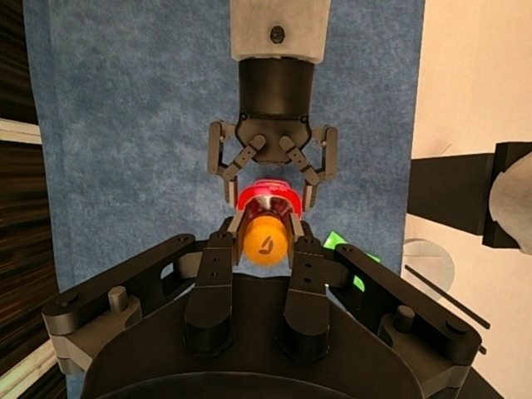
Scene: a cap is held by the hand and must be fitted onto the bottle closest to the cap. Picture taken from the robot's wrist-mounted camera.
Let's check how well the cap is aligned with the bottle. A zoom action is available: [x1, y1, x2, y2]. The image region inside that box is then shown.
[220, 200, 320, 300]
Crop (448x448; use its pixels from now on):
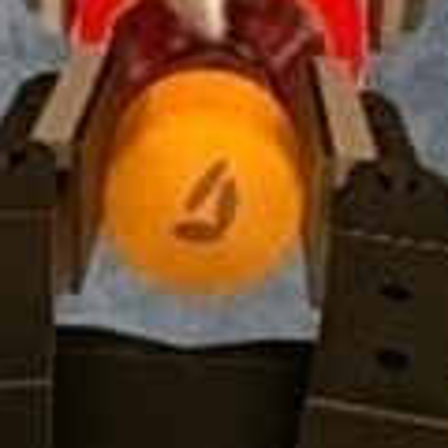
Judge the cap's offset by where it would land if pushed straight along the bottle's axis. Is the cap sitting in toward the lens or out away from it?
out
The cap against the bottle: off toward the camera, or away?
away
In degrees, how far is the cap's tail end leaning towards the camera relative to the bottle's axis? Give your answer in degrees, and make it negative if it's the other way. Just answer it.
-8
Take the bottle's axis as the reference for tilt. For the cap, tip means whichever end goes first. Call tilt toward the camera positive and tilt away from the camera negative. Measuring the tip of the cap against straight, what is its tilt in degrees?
+8°
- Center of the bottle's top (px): (209, 138)
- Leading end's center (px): (205, 156)
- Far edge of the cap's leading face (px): (195, 239)
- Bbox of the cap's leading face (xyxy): [113, 69, 298, 239]
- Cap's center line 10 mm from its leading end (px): (204, 184)
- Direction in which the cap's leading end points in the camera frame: [0.02, -0.27, 0.96]
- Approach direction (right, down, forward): [0.04, -0.13, 0.99]
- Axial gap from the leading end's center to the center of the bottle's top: 4.2 mm
